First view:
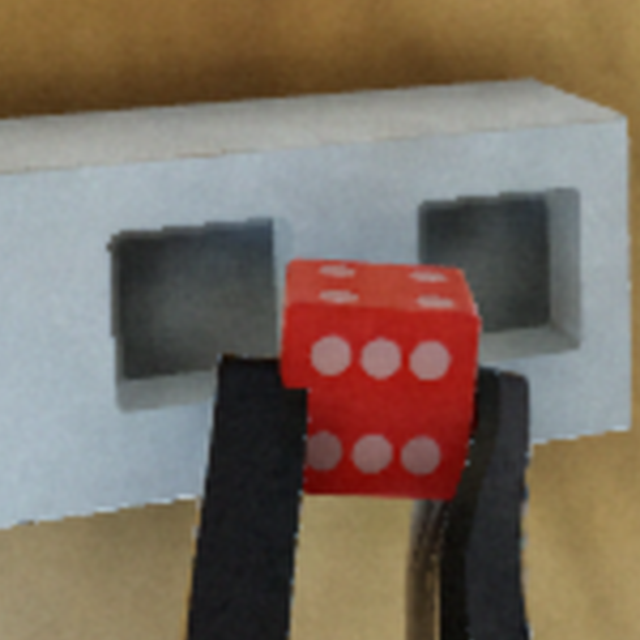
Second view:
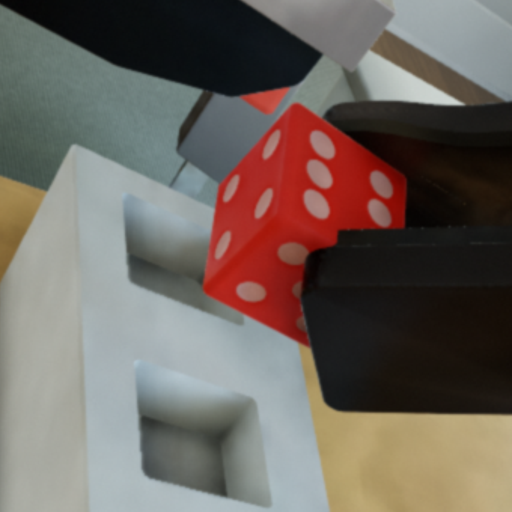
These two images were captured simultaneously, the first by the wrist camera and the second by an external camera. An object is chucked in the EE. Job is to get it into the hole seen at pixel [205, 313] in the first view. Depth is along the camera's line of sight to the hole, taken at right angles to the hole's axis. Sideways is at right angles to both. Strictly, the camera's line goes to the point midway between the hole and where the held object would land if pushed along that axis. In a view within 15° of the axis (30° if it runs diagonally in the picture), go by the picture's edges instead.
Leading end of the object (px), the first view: [369, 346]
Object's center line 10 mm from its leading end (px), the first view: [373, 385]
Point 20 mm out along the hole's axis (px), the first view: [249, 380]
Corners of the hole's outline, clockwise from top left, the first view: [107, 233], [292, 215], [298, 389], [117, 414]
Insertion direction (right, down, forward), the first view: [-0.35, -0.11, 0.93]
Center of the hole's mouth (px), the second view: [204, 434]
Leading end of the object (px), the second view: [266, 270]
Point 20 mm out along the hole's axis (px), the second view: [301, 323]
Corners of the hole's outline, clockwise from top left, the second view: [133, 357], [256, 398], [273, 509], [142, 476]
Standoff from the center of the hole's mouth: 16 mm
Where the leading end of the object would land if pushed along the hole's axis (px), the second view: [193, 361]
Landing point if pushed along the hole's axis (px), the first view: [323, 296]

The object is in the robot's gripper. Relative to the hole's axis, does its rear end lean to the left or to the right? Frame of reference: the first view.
Left

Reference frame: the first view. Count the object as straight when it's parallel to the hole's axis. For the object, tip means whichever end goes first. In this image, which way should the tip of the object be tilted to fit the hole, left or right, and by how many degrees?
Left, 13.1 degrees

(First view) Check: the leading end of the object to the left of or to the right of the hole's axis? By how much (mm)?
Right, 11 mm

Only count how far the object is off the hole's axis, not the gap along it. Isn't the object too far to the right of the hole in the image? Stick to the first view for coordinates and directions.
Yes

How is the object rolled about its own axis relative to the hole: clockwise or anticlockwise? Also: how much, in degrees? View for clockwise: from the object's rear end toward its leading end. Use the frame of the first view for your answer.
Clockwise, 6.7°

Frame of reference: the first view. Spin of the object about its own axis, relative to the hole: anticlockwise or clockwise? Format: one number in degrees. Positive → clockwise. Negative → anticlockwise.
6.7

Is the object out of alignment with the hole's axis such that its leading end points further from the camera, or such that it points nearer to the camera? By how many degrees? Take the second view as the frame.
Further, 11.1°

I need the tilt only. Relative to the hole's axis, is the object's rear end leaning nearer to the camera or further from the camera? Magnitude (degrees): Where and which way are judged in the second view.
Nearer, 11.1°
